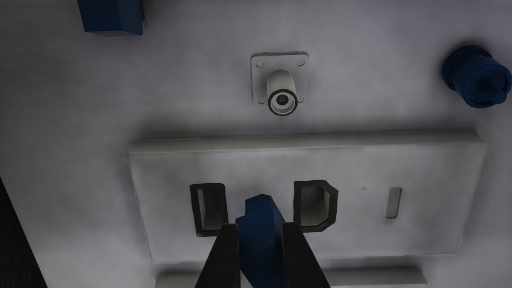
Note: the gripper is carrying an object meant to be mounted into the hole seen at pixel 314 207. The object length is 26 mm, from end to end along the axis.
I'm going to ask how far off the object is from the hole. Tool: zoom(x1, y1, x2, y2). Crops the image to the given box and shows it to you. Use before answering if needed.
zoom(170, 78, 380, 288)
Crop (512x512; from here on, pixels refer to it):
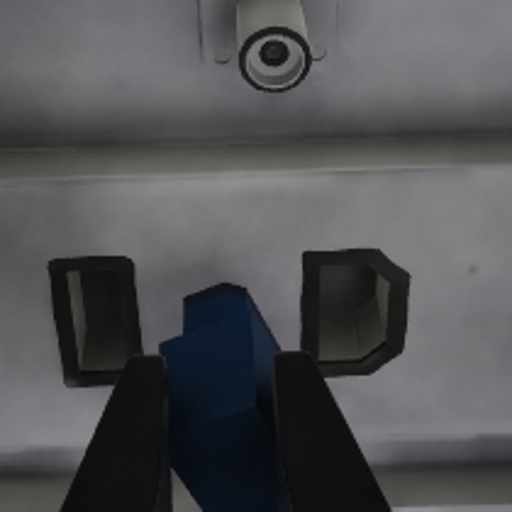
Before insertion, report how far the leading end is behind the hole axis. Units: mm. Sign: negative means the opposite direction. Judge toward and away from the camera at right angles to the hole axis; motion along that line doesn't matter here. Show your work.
Leading end at (237, 331), hole at (353, 315)
Gap along the axis ≈ 11.0 mm
Pushed straight in, it lands at (236, 280)
Its miss has a component of 47.0 px toward the viewer
Scale that way ≈ 5.5 px/mm
Offset = 47.0 / 5.5 = 8.5 mm
Answer: -8.5
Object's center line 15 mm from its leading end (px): (241, 414)
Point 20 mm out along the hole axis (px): (371, 417)
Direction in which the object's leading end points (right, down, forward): [-0.01, -0.52, 0.86]
